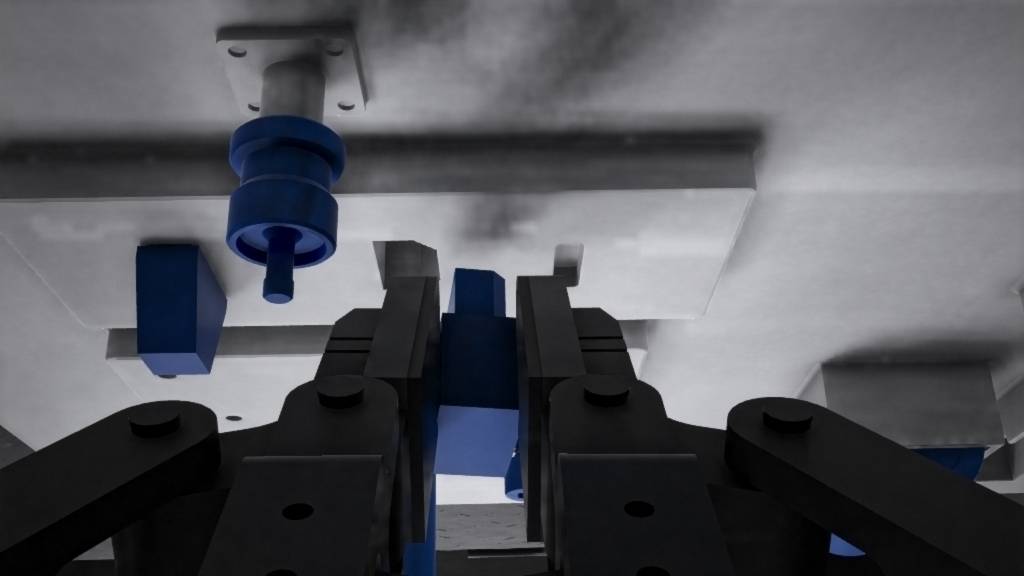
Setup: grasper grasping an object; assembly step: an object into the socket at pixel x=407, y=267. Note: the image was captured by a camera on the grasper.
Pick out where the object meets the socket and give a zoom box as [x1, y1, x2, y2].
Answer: [300, 140, 670, 510]
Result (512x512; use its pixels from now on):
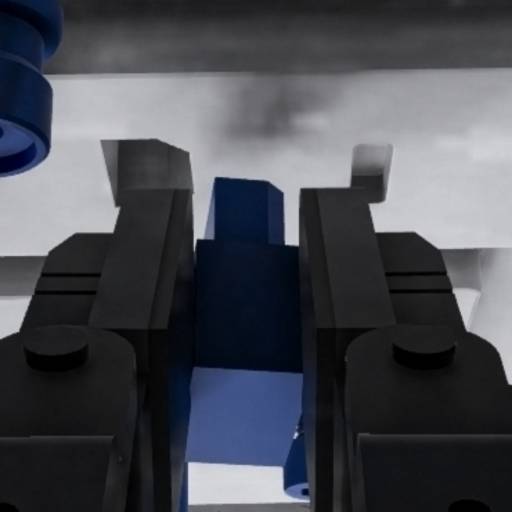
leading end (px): (241, 222)
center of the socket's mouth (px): (148, 175)
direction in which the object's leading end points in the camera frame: [-0.02, -0.81, 0.59]
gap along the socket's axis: 8.9 mm
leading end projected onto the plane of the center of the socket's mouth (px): (241, 153)
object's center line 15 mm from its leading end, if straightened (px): (242, 344)
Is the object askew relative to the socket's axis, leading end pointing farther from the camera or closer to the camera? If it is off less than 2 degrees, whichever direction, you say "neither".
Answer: farther
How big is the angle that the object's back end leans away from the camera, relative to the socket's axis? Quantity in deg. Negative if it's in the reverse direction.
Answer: -11.4
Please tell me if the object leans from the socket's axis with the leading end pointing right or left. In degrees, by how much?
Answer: 0.8 degrees right
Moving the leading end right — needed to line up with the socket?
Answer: no
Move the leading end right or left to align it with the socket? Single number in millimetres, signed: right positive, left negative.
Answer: -11.1
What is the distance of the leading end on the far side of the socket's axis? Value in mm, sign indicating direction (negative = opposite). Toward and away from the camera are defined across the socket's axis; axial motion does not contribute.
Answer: -6.2
